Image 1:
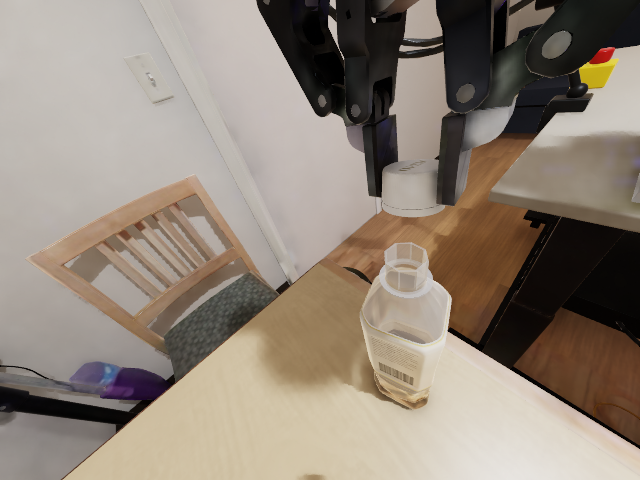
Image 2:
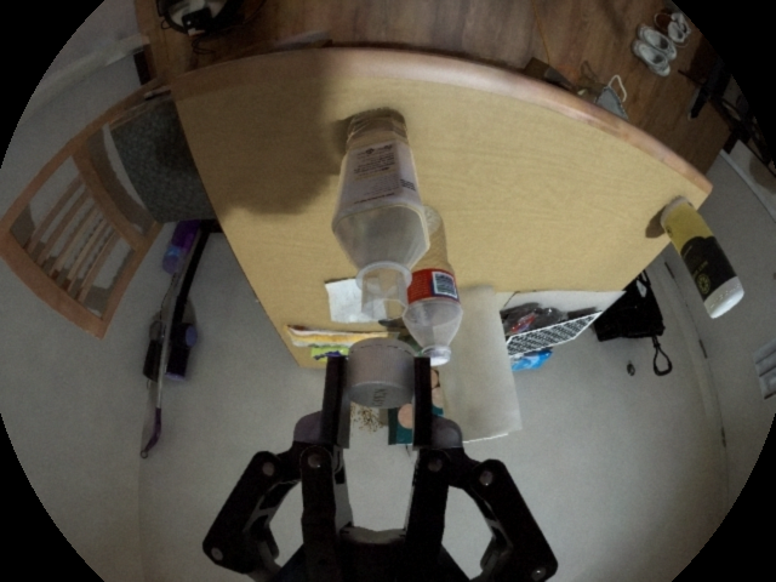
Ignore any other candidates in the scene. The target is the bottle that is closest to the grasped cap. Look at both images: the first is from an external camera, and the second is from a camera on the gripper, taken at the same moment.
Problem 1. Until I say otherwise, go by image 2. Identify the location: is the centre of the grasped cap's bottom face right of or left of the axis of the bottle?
Left
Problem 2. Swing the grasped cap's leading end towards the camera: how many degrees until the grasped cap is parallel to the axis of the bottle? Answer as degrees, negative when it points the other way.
10
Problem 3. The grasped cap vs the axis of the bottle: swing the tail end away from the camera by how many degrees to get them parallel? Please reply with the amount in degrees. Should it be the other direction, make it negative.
10
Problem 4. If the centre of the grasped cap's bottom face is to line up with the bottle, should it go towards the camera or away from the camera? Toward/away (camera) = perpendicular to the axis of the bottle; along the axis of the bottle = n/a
Away
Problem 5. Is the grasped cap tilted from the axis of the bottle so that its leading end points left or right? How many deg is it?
4° right
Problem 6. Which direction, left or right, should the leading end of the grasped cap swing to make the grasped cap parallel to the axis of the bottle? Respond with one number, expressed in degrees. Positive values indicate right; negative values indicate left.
-4
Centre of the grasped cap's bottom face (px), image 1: [412, 205]
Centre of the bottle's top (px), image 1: [405, 256]
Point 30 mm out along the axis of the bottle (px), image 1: [406, 215]
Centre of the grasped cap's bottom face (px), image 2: [381, 355]
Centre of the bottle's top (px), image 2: [384, 310]
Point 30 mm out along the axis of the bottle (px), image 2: [386, 363]
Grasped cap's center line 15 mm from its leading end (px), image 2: [380, 384]
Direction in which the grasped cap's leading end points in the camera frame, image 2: [0.04, -0.73, 0.68]
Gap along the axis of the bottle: 30 mm
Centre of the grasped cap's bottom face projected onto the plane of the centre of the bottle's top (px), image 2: [380, 300]
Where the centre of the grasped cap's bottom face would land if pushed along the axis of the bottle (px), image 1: [410, 244]
